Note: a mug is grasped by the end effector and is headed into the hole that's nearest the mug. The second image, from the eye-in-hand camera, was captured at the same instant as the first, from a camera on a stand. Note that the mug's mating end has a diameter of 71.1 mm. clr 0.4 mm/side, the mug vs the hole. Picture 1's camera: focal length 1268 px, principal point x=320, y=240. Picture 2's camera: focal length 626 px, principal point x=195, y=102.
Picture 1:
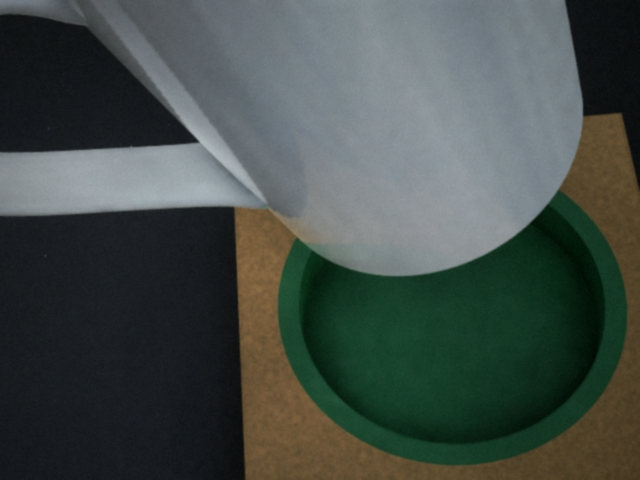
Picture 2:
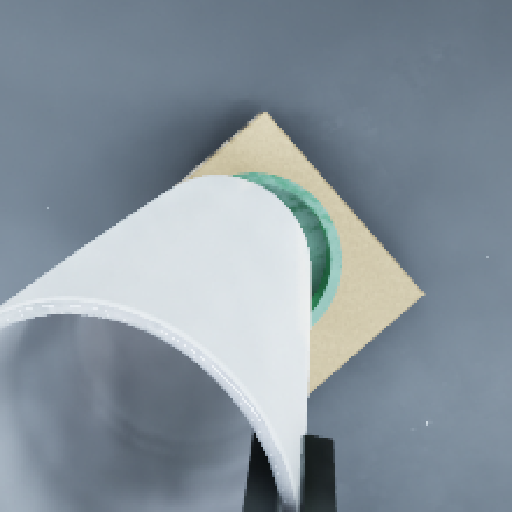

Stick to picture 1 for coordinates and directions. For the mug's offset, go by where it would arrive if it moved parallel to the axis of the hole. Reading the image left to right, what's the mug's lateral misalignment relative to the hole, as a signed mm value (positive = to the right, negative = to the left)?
-7.8 mm

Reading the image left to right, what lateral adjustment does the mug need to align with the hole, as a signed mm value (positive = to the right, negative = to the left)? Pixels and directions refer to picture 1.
+7.8 mm

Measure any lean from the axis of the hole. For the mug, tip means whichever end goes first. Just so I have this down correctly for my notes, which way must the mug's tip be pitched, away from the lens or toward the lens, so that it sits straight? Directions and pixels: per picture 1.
Toward

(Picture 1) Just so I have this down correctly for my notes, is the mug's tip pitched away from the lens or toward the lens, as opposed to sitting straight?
Away

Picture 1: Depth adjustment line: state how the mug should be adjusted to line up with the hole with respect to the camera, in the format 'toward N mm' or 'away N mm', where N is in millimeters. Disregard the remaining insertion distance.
toward 16.8 mm

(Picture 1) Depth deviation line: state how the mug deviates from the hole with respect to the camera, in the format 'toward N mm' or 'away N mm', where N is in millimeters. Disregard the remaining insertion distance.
away 16.8 mm

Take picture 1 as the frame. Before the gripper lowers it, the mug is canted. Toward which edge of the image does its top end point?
Left

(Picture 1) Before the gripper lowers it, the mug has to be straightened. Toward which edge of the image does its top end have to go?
Right
